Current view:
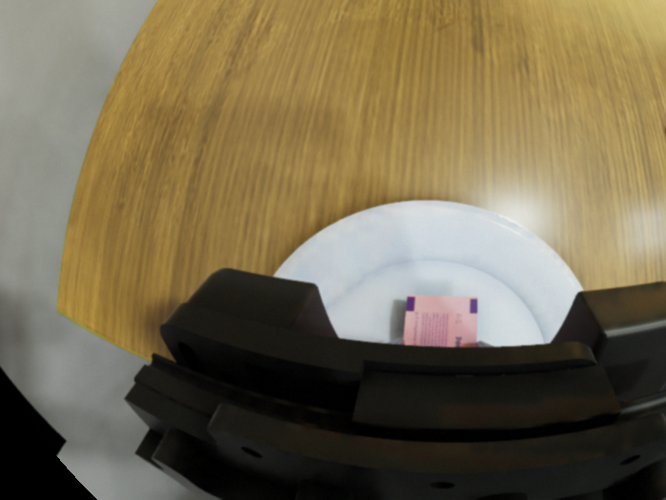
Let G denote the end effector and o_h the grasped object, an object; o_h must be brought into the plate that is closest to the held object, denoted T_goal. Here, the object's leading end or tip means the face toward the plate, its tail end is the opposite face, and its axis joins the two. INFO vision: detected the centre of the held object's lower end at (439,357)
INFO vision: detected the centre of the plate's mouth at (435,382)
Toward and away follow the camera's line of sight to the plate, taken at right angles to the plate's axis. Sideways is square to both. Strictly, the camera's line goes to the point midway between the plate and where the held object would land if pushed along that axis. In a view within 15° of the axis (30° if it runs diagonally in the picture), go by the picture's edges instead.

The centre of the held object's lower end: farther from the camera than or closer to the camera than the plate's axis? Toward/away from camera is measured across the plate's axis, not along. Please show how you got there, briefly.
Leading end at (439,357), plate at (435,382)
Gap along the axis ≈ 7.8 mm
Pushed straight in, it lands at (437,354)
Its miss has a component of 22.7 px closer to the camera
Scale that way ≈ 1.9 px/mm
Offset = 22.7 / 1.9 = 11.9 mm
Final answer: Closer
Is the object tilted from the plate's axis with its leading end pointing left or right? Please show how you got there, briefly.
Leading end at (439,357)
10 mm back along its center line: (439,362)
If it were straight, that would be at (443,362)
The difference has a component of 3.0 px left
At about 2.26 px/mm, that's 3.0 / 2.26 = 1.3 mm
Its tail end leans asin(1.3 / 10) = 7° that way, so its leading end points right
Final answer: Right
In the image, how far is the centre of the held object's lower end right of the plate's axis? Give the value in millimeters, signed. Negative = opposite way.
+8.7
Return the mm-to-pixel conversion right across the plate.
2.0
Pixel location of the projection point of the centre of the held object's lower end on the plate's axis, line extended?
(437,386)
